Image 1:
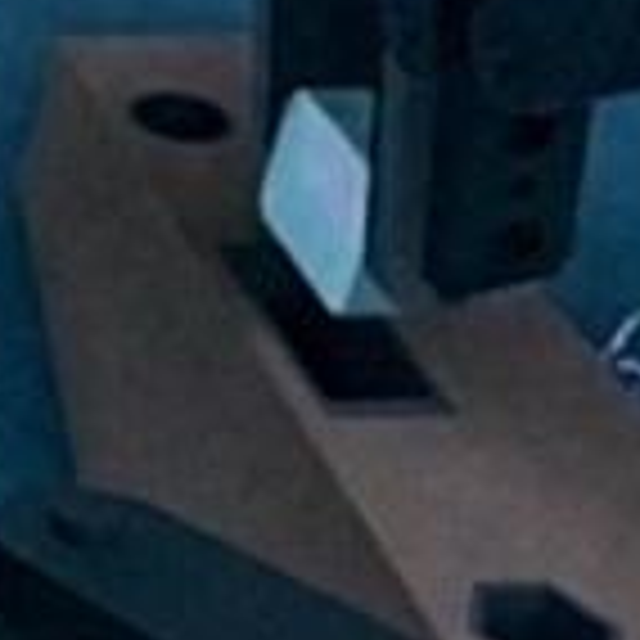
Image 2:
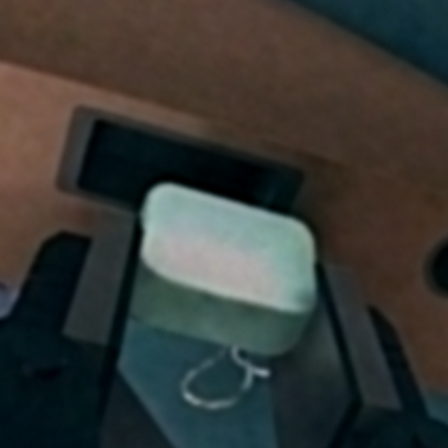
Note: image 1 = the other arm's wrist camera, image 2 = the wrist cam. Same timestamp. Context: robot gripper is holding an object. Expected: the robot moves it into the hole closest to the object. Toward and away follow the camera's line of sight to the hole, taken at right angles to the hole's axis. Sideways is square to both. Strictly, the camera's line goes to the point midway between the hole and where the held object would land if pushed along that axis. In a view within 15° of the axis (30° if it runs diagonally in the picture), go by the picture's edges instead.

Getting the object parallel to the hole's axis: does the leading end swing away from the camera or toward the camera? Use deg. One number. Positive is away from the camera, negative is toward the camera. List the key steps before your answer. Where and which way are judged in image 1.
If it were straight, the object would be seen about 58° from end-on
It's seen about 57° from end-on
Its back end leans 58 - 57 = 1° toward the camera, so its leading end points away from the camera
Answer: -1
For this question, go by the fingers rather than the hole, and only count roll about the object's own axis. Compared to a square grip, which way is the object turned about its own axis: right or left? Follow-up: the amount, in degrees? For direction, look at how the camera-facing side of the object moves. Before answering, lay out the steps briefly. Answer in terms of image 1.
Across its leading end, its midline runs from (295, 263) to (364, 260)
Square in the fingers, that would run from (296, 263) to (364, 259)
So it's rolled about 1° left
Answer: 1° left
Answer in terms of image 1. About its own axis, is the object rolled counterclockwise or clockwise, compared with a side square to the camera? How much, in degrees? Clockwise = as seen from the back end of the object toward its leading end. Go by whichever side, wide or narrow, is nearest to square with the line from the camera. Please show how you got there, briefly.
Across its leading end, its midline runs from (295, 263) to (364, 260)
Square to the camera, that would run from (292, 251) to (368, 272)
So it's rolled about 33° counterclockwise
Answer: 33° counterclockwise
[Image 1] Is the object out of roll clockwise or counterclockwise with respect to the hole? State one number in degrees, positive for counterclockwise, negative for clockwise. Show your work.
Across its leading end, its midline runs from (295, 263) to (364, 260)
Matched to the hole, that would run from (295, 262) to (365, 260)
So it's rolled about 1° counterclockwise
Answer: 1
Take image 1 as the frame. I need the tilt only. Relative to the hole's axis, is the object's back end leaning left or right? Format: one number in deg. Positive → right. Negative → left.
0
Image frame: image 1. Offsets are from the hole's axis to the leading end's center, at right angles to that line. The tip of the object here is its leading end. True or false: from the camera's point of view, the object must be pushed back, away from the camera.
False
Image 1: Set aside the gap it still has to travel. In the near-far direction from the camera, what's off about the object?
It's too far from the camera.
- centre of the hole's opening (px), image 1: (327, 324)
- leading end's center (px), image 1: (330, 261)
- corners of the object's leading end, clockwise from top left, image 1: (256, 208), (322, 205), (410, 320), (338, 323)
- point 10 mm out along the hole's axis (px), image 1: (345, 262)
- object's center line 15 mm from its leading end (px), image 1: (356, 170)
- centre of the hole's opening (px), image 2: (177, 180)
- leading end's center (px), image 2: (224, 225)
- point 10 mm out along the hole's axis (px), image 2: (173, 216)
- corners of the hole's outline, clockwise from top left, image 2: (94, 116), (284, 172), (254, 238), (75, 187)
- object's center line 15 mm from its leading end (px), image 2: (220, 286)
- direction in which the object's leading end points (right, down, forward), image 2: [0.07, -0.57, 0.82]
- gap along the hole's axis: 3.6 mm
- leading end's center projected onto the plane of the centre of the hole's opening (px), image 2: (225, 212)
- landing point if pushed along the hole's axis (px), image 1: (324, 283)
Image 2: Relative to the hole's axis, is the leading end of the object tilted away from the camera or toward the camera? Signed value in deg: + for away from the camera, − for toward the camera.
1
